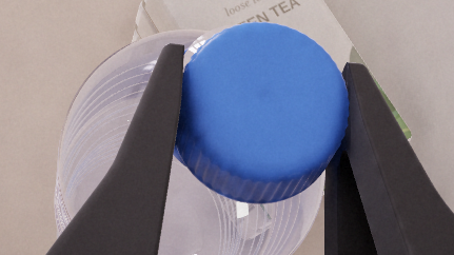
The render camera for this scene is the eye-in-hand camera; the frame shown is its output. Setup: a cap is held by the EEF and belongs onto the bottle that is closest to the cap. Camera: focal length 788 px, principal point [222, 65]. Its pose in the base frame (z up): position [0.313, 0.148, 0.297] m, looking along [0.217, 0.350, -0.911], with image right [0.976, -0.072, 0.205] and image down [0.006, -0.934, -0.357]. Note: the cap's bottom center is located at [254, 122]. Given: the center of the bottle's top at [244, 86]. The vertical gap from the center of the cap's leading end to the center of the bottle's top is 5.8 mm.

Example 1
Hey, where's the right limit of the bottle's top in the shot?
[309, 91]
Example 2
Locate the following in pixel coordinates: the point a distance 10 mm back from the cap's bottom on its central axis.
[263, 102]
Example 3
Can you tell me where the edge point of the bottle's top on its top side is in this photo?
[243, 24]
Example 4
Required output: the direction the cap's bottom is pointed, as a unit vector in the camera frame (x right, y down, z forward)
[-0.12, 0.41, 0.91]
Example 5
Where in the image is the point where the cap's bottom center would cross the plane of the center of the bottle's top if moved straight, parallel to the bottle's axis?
[246, 132]
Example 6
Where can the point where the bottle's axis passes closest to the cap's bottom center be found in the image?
[251, 75]
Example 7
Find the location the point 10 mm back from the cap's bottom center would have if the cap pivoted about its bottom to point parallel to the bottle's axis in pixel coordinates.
[268, 105]
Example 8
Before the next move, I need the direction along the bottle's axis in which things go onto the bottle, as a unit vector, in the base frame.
[0.00, 0.00, -1.00]
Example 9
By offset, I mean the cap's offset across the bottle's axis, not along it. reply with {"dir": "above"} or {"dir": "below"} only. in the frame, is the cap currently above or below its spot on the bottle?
{"dir": "below"}
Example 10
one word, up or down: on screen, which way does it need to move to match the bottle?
up
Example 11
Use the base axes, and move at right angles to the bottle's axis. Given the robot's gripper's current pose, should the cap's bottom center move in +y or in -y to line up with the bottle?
+y
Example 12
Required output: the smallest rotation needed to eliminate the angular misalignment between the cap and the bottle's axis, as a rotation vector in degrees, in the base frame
[3, 5, 0]
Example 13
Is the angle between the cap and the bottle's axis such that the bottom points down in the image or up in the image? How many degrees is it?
down, 3 deg
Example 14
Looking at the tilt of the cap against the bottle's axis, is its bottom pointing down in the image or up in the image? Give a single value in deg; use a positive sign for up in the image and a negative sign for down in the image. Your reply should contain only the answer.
-3
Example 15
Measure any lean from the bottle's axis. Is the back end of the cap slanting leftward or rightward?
It slants leftward.
